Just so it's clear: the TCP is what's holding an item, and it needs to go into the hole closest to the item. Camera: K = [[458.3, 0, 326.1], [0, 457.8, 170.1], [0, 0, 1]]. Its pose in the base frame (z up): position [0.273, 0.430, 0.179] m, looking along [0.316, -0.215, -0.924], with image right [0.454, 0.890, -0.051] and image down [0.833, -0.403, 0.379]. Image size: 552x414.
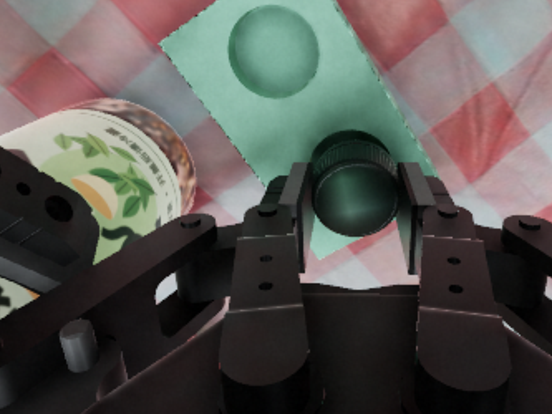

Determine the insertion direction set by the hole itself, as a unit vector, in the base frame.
[0.00, 0.00, -1.00]
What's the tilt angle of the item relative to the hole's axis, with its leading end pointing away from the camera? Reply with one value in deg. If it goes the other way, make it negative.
-3.1
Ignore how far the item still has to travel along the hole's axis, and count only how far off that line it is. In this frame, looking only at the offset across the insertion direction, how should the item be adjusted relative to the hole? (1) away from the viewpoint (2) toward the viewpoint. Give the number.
2
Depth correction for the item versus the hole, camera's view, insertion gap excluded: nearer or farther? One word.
nearer
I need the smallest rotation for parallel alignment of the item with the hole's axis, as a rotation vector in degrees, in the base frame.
[-1, -3, 0]
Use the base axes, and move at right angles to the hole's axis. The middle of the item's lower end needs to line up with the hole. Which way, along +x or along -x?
-x
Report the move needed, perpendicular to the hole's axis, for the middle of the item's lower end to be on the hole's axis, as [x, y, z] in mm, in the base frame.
[-2.4, -0.7, 0.0]
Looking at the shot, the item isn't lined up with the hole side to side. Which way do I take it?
Left
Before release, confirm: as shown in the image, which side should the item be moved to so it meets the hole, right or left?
Left
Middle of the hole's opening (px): [350, 170]
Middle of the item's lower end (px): [355, 178]
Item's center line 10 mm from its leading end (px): [355, 191]
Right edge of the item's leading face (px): [397, 177]
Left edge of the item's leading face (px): [314, 178]
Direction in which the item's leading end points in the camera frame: [0.05, -0.43, 0.90]
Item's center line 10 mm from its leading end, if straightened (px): [355, 189]
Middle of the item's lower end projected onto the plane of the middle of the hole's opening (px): [355, 174]
